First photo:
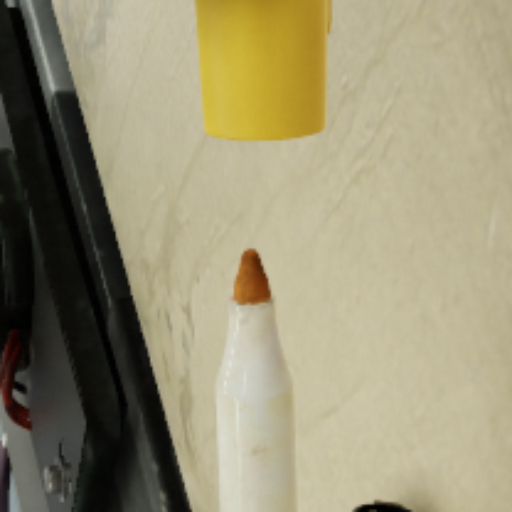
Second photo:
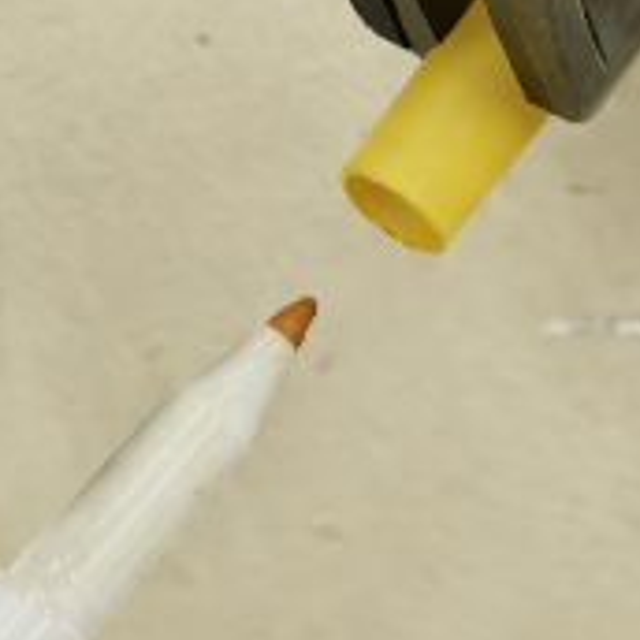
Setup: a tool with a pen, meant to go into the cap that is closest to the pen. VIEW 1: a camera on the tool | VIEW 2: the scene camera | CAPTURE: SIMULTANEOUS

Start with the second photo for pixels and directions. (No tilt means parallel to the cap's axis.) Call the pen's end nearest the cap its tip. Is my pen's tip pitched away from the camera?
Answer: No.
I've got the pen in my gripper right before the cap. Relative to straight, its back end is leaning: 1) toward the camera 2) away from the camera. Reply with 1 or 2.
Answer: 2
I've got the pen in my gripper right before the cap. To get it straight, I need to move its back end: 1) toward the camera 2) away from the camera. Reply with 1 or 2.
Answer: 1
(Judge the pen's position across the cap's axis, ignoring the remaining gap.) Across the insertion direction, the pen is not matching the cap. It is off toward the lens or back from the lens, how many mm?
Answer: Toward the lens, 1.7 mm.
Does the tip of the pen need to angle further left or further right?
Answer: Further left
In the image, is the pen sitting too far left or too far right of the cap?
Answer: Left
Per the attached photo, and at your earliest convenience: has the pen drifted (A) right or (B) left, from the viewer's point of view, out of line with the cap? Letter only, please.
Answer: B
